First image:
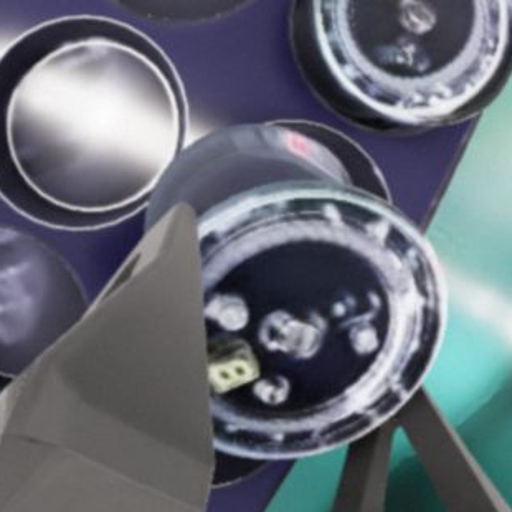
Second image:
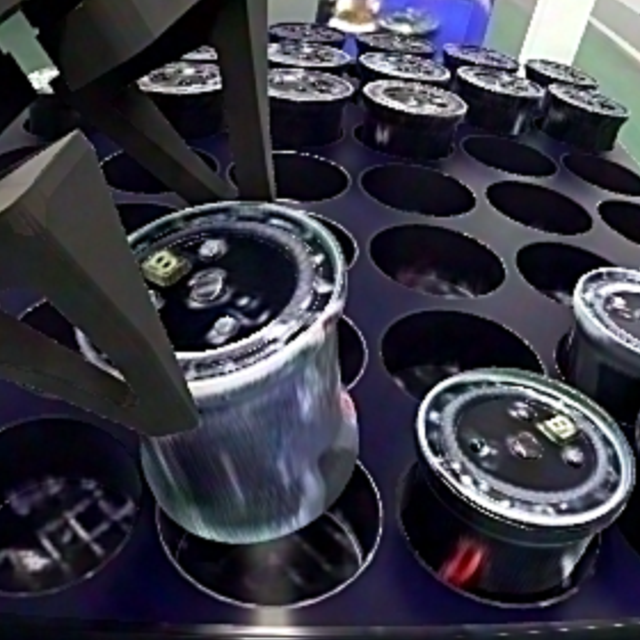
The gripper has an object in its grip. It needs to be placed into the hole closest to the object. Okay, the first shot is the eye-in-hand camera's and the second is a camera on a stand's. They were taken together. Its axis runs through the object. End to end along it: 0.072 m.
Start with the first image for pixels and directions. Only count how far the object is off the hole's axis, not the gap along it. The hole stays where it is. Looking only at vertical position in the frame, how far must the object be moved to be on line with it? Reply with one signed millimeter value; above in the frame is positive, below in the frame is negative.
-1.6 mm
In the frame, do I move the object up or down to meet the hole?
down
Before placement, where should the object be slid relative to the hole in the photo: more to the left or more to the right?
It should be slid more to the right.
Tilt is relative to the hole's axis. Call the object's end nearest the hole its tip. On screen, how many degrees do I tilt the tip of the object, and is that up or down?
12°, down
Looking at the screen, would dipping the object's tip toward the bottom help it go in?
Yes
